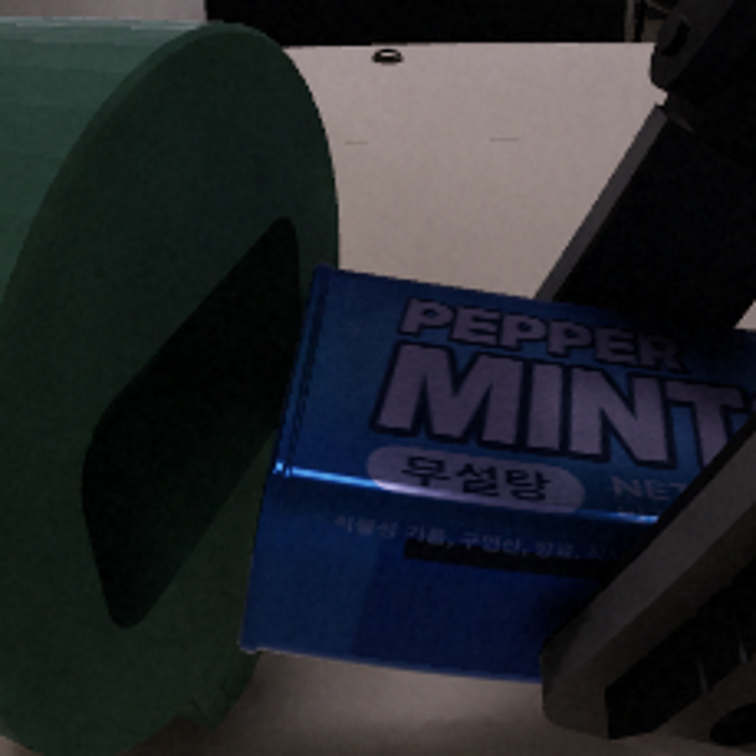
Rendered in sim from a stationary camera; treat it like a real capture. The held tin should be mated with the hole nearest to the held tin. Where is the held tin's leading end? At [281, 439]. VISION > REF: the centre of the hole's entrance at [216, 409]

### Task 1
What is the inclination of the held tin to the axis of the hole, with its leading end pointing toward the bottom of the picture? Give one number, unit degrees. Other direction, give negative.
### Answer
3
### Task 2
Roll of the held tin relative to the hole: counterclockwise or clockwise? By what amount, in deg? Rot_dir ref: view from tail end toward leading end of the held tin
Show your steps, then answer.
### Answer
Across its leading end, its midline runs from [268, 517] to [295, 348]
Matched to the hole, that would run from [269, 515] to [294, 349]
So it's rolled about 1° clockwise
=> Clockwise, 1 deg
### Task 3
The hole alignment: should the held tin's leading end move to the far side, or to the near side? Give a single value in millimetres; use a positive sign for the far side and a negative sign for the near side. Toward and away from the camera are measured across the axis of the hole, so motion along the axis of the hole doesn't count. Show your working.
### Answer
Leading end at [281, 439], hole at [216, 409]
Gap along the axis ≈ 6.8 mm
Pushed straight in, it lands at [219, 424]
Its miss has a component of 6.9 px to the far side
Scale that way ≈ 3.77 px/mm
Offset = 6.9 / 3.77 = 1.8 mm
=> -1.8
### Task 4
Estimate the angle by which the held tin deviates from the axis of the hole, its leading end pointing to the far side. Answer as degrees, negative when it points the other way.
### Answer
-16
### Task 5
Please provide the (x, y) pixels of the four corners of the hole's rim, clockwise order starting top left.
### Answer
[296, 196], [303, 384], [118, 656], [69, 447]
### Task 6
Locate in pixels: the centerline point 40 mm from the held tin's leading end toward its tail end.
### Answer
[660, 493]
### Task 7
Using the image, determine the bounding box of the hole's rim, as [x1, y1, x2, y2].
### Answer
[69, 196, 303, 656]
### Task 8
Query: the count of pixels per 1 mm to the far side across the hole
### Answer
3.8
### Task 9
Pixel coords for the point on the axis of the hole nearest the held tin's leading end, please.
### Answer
[279, 423]
